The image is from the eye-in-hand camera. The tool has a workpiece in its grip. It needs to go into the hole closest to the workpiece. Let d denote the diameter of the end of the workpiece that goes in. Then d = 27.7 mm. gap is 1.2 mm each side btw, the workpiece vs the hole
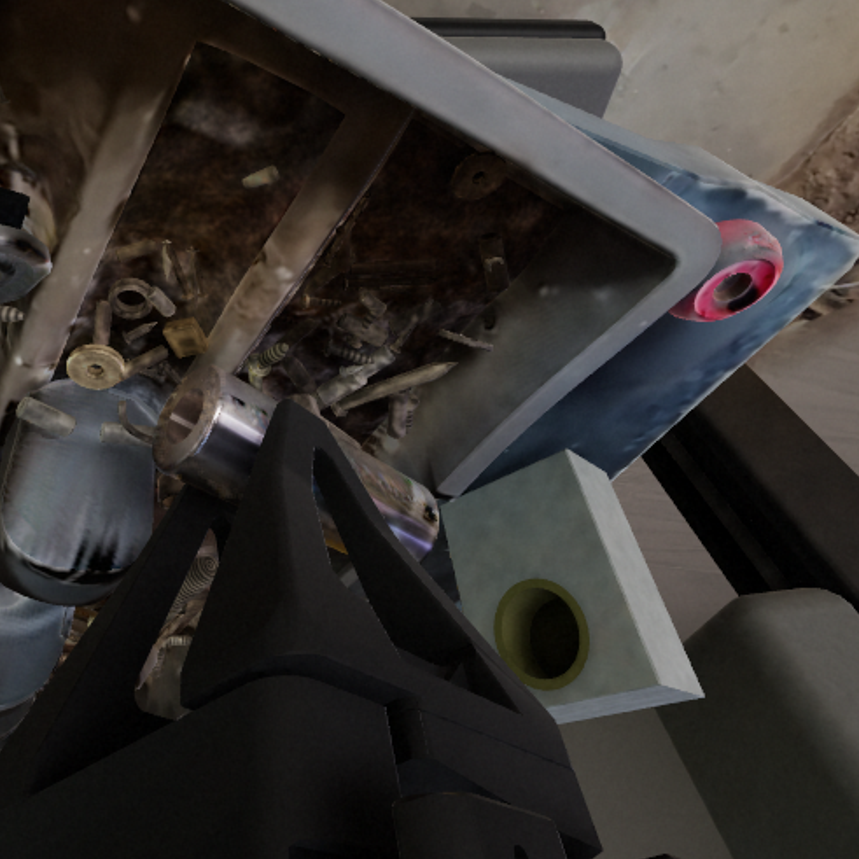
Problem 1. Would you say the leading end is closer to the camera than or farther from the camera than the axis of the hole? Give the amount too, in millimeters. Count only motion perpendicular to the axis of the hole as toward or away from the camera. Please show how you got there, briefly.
Leading end at (402, 526), hole at (538, 631)
Gap along the axis ≈ 84.4 mm
Pushed straight in, it lands at (551, 584)
Its miss has a component of 5.2 px closer to the camera
Scale that way ≈ 2.7 px/mm
Offset = 5.2 / 2.7 = 1.9 mm
=> 1.9 mm closer
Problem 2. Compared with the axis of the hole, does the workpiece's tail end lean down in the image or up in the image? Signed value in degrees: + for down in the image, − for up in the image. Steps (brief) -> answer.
Leading end at (402, 526)
50 mm back along its center line: (281, 467)
If it were straight, that would be at (276, 477)
The difference has a component of 11.1 px up in the image
At about 3.97 px/mm, that's 11.1 / 3.97 = 2.8 mm
Its tail end leans asin(2.8 / 50) = 3° that way, so its leading end points down in the image
=> -3
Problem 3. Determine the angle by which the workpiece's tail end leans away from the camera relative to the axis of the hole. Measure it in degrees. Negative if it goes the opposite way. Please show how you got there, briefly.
Leading end at (402, 526)
50 mm back along its center line: (281, 467)
If it were straight, that would be at (276, 477)
The difference has a component of 1.2 px closer to the camera
At about 2.28 px/mm, that's 1.2 / 2.28 = 0.5 mm
Its tail end leans asin(0.5 / 50) = 1° that way, so its leading end points farther from the camera
=> -1
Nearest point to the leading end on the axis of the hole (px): (383, 583)
